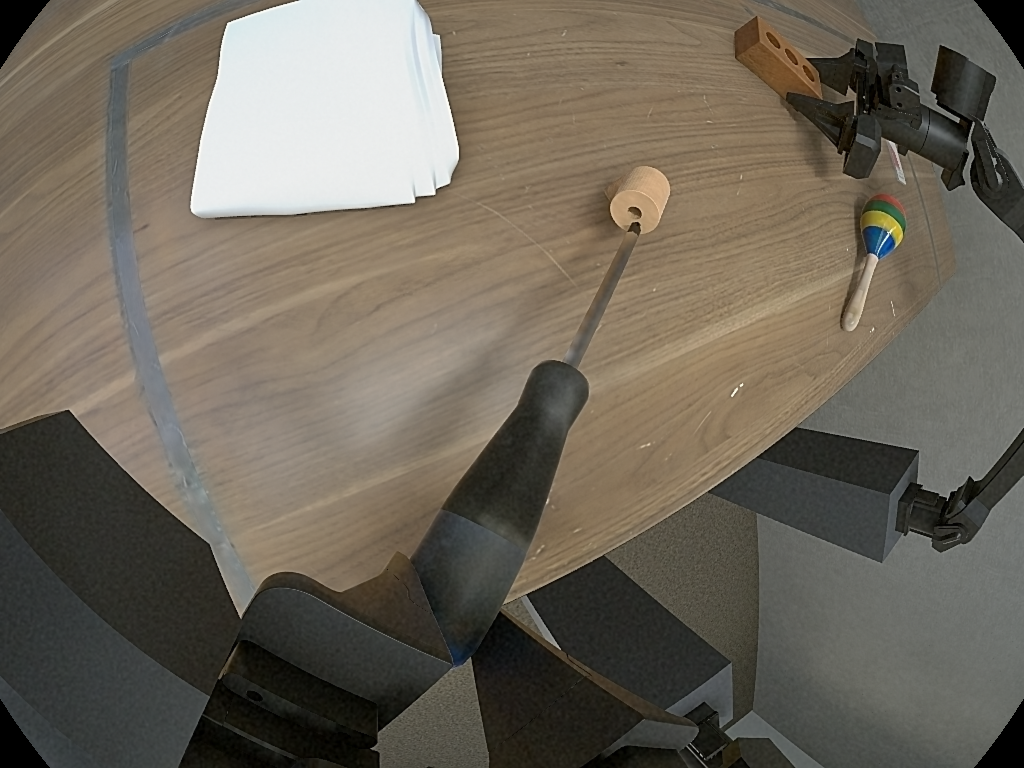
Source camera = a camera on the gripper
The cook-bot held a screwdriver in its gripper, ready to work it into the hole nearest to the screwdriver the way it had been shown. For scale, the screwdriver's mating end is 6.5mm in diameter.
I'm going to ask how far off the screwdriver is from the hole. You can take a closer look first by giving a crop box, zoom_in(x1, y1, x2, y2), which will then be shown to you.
zoom_in(580, 170, 680, 270)
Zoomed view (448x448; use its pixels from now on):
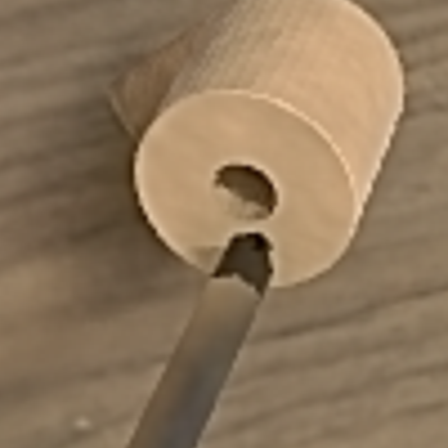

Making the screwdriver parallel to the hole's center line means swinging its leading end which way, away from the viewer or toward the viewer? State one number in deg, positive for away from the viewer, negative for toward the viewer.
0

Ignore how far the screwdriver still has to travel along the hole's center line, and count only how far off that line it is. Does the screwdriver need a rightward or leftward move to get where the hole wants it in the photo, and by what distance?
Leftward, 4.1 mm

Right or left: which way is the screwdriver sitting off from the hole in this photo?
right

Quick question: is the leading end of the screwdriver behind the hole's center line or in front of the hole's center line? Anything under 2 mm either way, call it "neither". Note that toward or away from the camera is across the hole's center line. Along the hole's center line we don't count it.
behind

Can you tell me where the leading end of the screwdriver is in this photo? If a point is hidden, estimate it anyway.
(259, 239)

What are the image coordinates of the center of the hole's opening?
(244, 192)

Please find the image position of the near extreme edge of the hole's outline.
(255, 167)

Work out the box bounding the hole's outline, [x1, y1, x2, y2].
[211, 163, 277, 221]

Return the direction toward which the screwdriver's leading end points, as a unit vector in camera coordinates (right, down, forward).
[0.44, -0.77, 0.46]

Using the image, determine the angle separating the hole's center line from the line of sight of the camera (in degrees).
34

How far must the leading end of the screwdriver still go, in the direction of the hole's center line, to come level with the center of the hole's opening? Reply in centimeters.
0.09 cm

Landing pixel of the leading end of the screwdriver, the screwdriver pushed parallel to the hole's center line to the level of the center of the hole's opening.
(261, 235)
